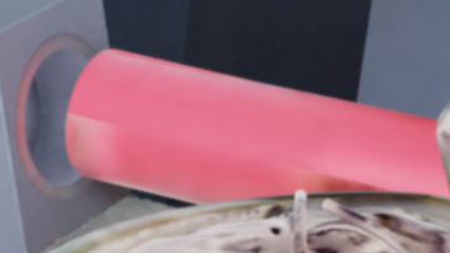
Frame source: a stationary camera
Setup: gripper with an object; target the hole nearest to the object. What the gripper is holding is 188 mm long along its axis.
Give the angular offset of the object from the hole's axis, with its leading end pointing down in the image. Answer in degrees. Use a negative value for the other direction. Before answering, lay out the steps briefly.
Leading end at [97, 112]
50 mm back along its center line: [257, 148]
If it were straight, that would be at [253, 116]
The difference has a component of 31.7 px down in the image
At about 3.71 px/mm, that's 31.7 / 3.71 = 8.5 mm
Its rear end leans asin(8.5 / 50) = 10° that way, so its leading end points up in the image
Final answer: -10
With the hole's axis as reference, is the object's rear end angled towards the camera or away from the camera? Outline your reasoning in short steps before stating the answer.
If it were straight, the object would be seen about 57° from end-on
It's seen about 62° from end-on
Its rear end leans 62 - 57 = 5° away from the camera, so its leading end points towards the camera
Final answer: Away
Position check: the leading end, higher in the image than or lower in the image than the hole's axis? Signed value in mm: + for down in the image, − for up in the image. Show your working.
Leading end at [97, 112], hole at [64, 117]
Gap along the axis ≈ 8.7 mm
Pushed straight in, it lands at [71, 111]
Its miss has a component of 6.0 px up in the image
Scale that way ≈ 3.57 px/mm
Offset = 6.0 / 3.57 = 1.7 mm
Final answer: -1.7
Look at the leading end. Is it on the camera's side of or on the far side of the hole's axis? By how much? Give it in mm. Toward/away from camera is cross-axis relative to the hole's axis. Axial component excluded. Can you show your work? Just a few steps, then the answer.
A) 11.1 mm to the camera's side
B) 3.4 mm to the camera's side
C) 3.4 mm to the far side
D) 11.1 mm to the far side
Leading end at [97, 112], hole at [64, 117]
Gap along the axis ≈ 8.7 mm
Pushed straight in, it lands at [71, 111]
Its miss has a component of 6.7 px away from the camera
Scale that way ≈ 1.99 px/mm
Offset = 6.7 / 1.99 = 3.4 mm
Final answer: C
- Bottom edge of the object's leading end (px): [85, 178]
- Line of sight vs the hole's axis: 56°
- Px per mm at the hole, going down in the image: 3.6
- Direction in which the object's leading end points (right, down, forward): [-0.87, -0.18, 0.46]
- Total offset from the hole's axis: 3.8 mm
